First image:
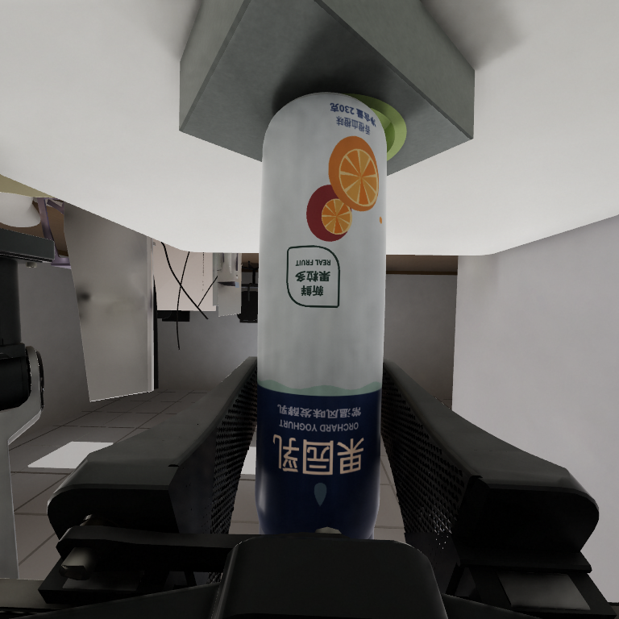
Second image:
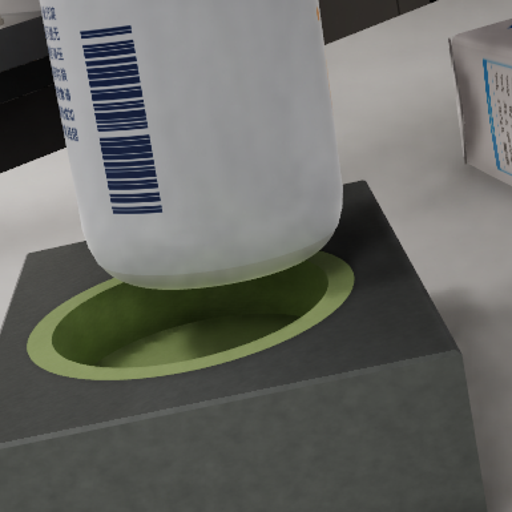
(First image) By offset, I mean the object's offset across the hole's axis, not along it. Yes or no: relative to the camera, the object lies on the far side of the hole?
No

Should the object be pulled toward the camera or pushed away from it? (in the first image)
pushed

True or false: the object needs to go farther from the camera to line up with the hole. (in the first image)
True

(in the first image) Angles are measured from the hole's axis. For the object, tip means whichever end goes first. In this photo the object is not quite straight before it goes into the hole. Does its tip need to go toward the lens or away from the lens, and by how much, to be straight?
Toward the lens, 5°

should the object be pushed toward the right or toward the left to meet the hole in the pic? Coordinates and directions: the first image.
toward the right

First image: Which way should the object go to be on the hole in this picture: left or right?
right

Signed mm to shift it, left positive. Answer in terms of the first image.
-6 mm
